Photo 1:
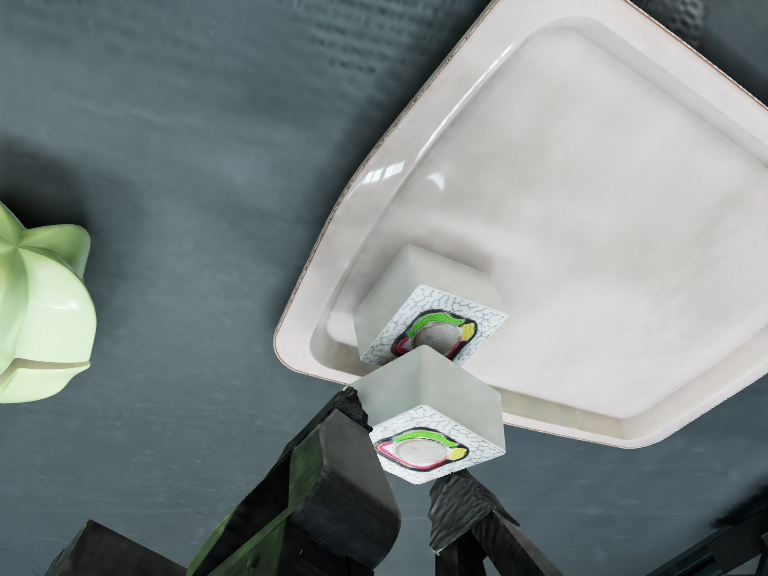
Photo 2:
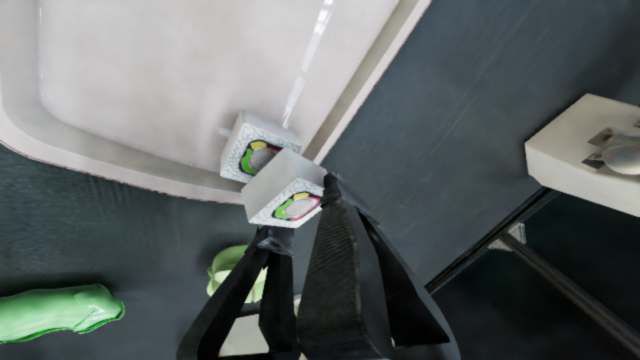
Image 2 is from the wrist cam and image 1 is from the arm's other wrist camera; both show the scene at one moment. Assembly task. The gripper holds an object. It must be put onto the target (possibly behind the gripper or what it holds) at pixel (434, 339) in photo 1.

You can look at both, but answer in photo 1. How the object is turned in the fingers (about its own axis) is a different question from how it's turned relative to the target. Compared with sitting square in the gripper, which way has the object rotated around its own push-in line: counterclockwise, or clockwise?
It has rotated clockwise, by 4.7 degrees.
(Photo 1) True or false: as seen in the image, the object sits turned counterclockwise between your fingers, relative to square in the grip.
False
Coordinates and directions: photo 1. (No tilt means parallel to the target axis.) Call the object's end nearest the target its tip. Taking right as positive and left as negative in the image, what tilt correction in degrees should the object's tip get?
-14.3°
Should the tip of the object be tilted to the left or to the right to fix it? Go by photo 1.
The tip should be tilted to the left.
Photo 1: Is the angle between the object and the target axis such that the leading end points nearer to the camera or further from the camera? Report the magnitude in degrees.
1.5° nearer
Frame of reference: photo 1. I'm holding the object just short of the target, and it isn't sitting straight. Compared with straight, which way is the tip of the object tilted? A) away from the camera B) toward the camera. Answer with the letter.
B
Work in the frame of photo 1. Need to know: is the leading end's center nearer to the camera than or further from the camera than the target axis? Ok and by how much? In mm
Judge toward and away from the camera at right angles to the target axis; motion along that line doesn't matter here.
9 mm further
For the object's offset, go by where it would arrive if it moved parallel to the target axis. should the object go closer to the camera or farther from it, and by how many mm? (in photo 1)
closer to the camera, 9 mm
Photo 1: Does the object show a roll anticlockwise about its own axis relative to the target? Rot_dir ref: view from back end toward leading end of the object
No
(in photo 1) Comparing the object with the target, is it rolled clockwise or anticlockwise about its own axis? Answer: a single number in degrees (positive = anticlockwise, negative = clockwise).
-12.1
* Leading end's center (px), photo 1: x=421, y=389
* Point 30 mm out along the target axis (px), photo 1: x=459, y=415
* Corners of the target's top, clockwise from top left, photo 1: x=420, y=284, x=512, y=316, x=446, y=385, x=358, y=362
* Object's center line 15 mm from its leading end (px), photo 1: x=420, y=431
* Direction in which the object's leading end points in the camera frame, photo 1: [0.06, -0.74, 0.67]
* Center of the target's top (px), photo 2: x=262, y=161
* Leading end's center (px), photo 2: x=285, y=178
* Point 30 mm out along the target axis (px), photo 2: x=270, y=195
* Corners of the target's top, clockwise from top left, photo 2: x=243, y=121, x=304, y=147, x=277, y=191, x=218, y=177
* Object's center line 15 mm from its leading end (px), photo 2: x=293, y=199
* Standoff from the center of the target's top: 11 mm
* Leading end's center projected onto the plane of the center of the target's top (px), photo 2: x=282, y=168
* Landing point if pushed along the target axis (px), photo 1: x=413, y=363
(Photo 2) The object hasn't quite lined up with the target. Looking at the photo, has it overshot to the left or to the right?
It has overshot to the right.
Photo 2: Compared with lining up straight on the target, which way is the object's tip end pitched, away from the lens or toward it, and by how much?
Toward the lens, 14.1°
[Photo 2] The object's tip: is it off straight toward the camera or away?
Toward, by 14.1°.
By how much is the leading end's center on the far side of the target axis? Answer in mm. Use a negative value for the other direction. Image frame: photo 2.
8
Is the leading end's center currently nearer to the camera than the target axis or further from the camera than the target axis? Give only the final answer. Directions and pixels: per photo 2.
Further
